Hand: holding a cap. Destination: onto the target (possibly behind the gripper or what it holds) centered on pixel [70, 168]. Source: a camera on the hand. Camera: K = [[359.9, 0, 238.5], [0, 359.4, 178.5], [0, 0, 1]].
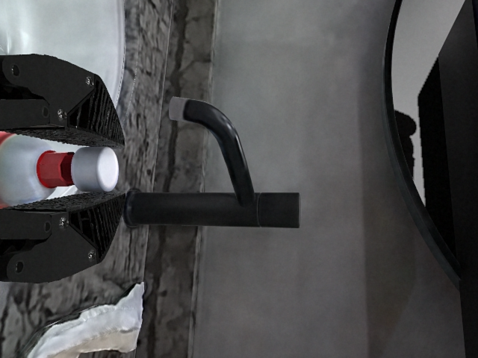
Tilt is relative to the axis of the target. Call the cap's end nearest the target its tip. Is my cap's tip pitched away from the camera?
No.

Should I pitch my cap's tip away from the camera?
Yes.

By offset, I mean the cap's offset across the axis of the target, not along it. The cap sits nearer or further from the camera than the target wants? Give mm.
Further, 3.7 mm.
